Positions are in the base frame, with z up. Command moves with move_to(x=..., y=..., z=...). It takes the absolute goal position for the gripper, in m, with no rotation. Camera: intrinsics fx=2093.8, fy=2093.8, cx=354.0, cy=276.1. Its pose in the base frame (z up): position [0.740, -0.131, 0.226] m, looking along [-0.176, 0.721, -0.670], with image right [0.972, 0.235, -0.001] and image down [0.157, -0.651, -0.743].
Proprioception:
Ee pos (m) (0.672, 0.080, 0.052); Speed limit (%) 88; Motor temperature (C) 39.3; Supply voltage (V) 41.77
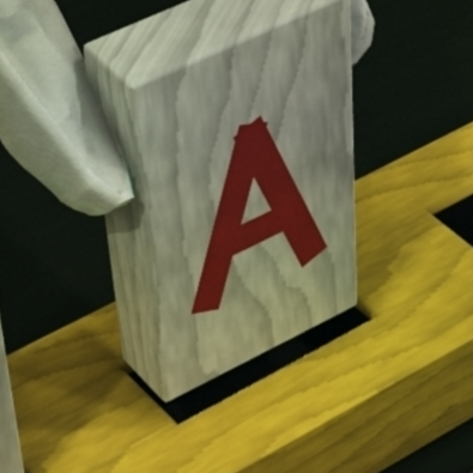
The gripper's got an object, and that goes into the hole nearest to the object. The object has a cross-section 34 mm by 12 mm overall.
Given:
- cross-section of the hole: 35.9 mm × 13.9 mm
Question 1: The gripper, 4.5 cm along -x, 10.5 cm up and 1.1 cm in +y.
move_to(x=0.627, y=0.091, z=0.157)
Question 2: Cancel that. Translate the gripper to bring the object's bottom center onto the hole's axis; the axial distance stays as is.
move_to(x=0.672, y=0.083, z=0.052)
